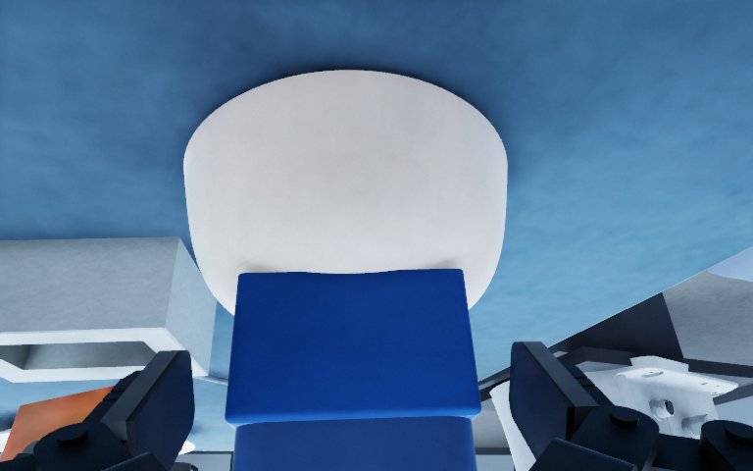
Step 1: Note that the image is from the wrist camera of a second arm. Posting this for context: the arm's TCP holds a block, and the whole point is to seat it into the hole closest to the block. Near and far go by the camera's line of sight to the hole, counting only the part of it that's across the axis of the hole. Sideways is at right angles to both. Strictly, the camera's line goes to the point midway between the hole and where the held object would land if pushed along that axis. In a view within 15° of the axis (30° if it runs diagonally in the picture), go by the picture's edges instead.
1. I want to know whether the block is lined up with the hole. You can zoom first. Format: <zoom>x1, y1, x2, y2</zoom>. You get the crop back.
<zoom>0, 111, 360, 471</zoom>
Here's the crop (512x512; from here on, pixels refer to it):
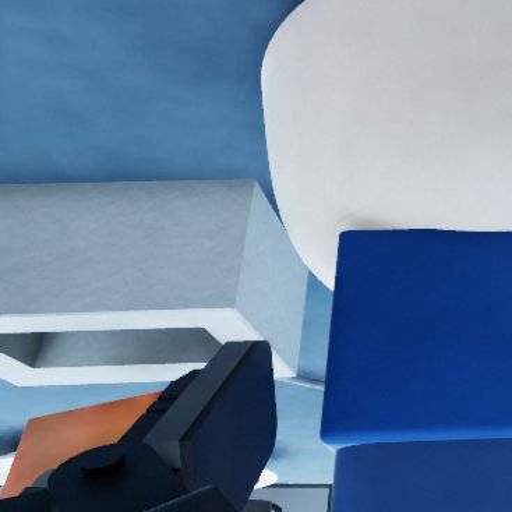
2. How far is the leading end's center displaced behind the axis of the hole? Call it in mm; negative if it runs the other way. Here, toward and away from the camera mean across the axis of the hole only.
4.4
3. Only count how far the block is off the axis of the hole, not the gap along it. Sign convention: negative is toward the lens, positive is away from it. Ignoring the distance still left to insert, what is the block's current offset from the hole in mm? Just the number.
4.4
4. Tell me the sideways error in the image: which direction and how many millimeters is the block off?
Right, 14.9 mm
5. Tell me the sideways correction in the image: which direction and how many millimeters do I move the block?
Left, 14.9 mm
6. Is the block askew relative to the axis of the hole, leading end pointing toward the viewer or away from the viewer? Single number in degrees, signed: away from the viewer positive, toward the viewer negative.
12
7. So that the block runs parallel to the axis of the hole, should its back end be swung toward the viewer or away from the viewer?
Away
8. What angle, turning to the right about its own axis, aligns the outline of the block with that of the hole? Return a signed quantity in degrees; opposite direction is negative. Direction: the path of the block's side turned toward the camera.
15
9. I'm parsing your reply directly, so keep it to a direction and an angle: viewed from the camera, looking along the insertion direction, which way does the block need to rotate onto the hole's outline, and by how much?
clockwise 15°
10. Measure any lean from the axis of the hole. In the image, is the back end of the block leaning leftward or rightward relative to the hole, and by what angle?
Leftward, 3°
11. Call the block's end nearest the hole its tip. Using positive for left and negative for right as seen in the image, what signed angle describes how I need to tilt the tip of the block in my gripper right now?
3°
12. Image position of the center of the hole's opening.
[112, 348]
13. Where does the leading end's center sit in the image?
[152, 420]
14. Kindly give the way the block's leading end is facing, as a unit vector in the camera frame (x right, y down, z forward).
[-0.09, -0.74, 0.66]
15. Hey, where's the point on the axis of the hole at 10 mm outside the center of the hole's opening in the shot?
[105, 381]
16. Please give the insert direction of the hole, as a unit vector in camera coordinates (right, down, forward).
[-0.04, -0.87, 0.49]
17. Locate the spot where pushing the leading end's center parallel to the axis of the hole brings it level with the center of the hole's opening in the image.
[164, 357]
